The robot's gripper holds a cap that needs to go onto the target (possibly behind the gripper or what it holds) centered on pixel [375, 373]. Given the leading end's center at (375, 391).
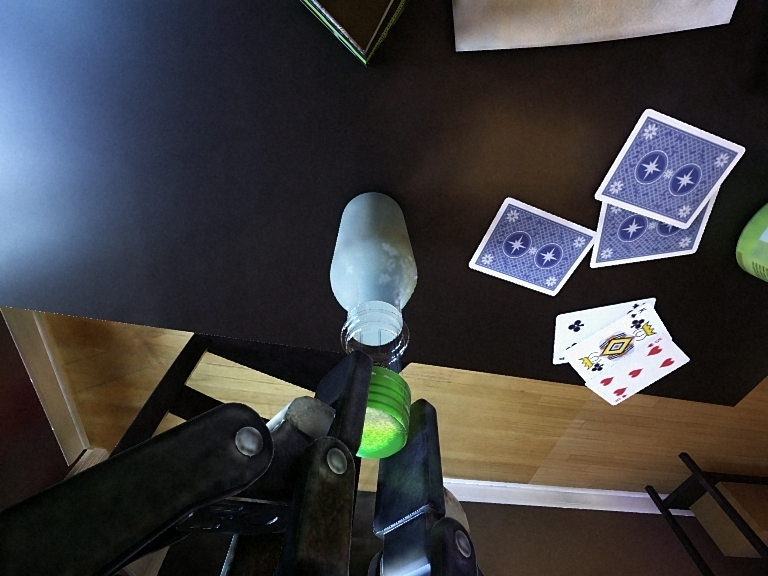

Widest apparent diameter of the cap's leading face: 73 px
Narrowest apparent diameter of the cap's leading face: 50 px
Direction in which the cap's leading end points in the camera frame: [0.12, -0.51, 0.85]
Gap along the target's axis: 8 mm
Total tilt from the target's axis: 9 degrees
